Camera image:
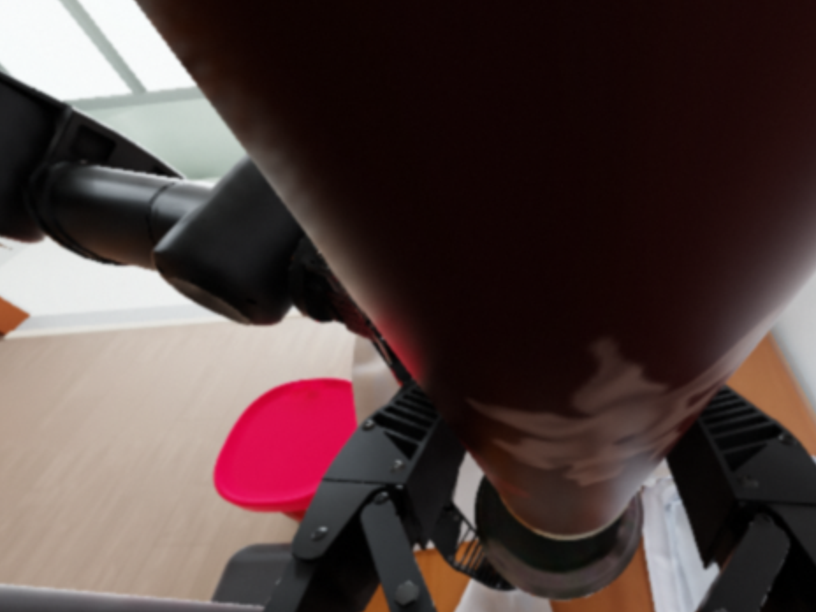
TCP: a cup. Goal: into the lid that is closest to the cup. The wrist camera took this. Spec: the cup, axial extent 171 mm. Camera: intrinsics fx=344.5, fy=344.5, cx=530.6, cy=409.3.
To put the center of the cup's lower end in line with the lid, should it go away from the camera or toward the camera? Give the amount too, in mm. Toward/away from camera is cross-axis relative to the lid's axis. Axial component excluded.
toward, 8.2 mm
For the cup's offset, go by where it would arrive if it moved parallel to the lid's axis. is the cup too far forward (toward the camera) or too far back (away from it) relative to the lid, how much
too far back, 8.2 mm
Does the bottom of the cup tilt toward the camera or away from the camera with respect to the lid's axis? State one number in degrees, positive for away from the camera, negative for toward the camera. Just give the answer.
1
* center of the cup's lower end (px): (564, 472)
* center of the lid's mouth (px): (557, 500)
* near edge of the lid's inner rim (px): (558, 574)
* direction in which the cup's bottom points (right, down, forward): [0.08, 0.53, 0.85]
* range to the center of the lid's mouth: 18.8 cm
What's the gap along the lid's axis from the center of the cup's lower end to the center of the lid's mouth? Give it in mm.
Hard to tell from this far: about 8 to 27 mm. A closer look would help.
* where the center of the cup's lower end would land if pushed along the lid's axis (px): (564, 485)
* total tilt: 1 degree
